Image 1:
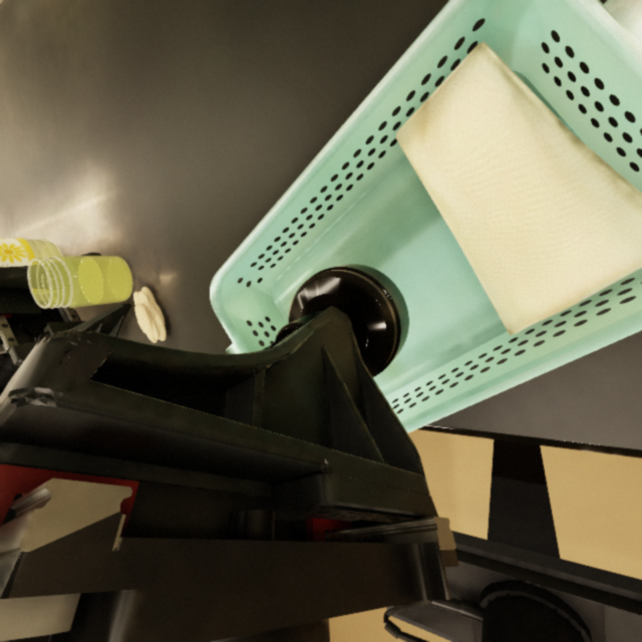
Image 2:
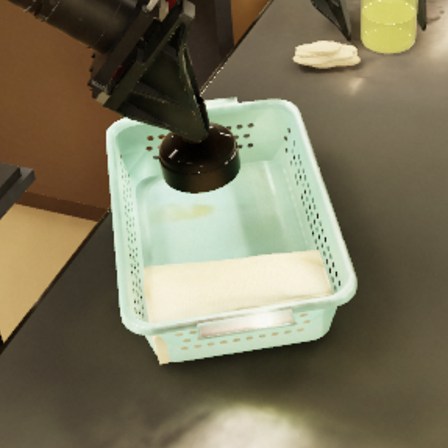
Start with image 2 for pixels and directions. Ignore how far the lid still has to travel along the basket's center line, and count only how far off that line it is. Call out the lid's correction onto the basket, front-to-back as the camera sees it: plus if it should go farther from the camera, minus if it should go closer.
-25.9 mm

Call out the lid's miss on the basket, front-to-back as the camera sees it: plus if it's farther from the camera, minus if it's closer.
+25.9 mm

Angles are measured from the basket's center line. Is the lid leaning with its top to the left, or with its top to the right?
Top to the left

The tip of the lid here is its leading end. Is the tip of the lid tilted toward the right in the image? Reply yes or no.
yes

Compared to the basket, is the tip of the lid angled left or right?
Right.

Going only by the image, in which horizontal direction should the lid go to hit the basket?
Rightward

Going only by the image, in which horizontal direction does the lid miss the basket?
Leftward
